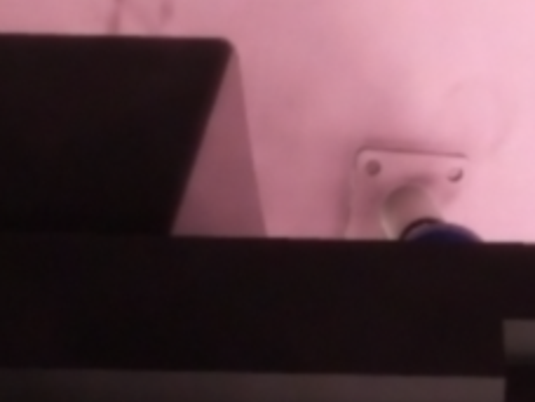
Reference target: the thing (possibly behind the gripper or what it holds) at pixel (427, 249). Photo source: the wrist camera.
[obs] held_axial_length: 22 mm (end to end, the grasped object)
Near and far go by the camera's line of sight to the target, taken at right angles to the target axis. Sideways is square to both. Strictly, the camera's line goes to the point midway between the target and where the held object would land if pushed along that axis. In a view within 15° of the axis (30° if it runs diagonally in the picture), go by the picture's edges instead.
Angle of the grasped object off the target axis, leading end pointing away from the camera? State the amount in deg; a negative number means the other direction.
8

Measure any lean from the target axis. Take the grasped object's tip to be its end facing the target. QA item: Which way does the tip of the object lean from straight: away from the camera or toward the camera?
The tip leans 8° away from the camera.

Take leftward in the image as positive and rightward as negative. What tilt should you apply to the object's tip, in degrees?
8°

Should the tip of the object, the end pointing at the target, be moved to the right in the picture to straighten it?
No
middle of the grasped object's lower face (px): (443, 278)
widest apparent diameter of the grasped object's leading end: 115 px
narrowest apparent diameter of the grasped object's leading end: 111 px
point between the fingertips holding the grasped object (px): (438, 285)
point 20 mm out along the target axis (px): (457, 309)
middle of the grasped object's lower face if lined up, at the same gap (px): (441, 276)
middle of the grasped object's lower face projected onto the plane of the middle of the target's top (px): (429, 251)
